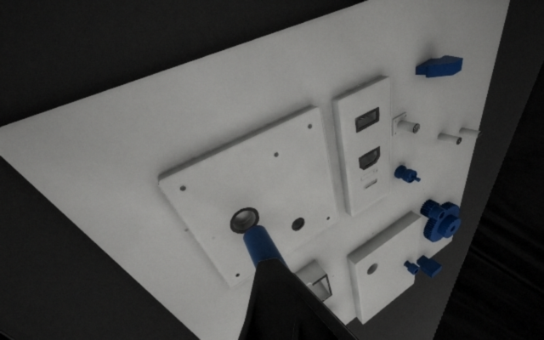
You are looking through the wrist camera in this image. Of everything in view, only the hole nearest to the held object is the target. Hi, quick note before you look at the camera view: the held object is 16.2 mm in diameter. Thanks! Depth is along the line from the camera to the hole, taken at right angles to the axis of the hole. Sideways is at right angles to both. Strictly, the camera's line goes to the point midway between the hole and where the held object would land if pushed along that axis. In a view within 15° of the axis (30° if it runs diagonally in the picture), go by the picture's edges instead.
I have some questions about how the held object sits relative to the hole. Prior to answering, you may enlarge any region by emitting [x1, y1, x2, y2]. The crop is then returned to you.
[200, 190, 300, 290]
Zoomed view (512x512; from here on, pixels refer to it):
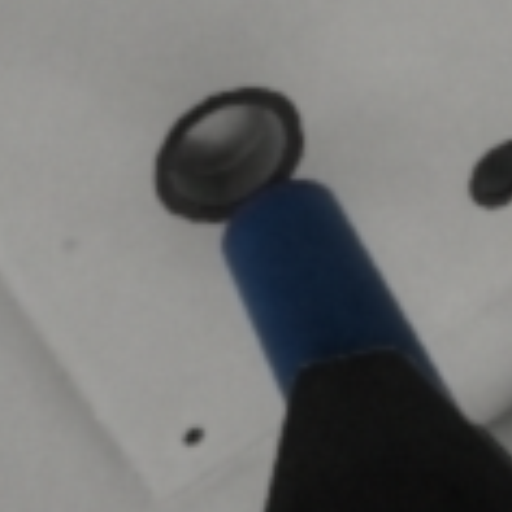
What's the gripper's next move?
Tilt the held object's tail end 2.7 degrees right, pivoting on its leading end. Move the held object 1.0 mm left. Then guide it straight in.
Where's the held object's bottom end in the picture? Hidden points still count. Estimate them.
x=281, y=229
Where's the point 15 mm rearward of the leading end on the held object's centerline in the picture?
x=323, y=312
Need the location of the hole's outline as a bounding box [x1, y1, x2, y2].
[170, 103, 287, 209]
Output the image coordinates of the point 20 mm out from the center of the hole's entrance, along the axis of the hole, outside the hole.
x=284, y=249
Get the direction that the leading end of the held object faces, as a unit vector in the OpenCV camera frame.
[-0.39, -0.40, 0.83]
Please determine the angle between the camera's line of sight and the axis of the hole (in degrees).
41.0
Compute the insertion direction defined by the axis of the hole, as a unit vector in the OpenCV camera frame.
[-0.43, -0.38, 0.81]
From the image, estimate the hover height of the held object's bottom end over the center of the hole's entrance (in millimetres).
16.6
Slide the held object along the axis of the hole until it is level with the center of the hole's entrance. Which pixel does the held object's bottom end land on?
x=237, y=154
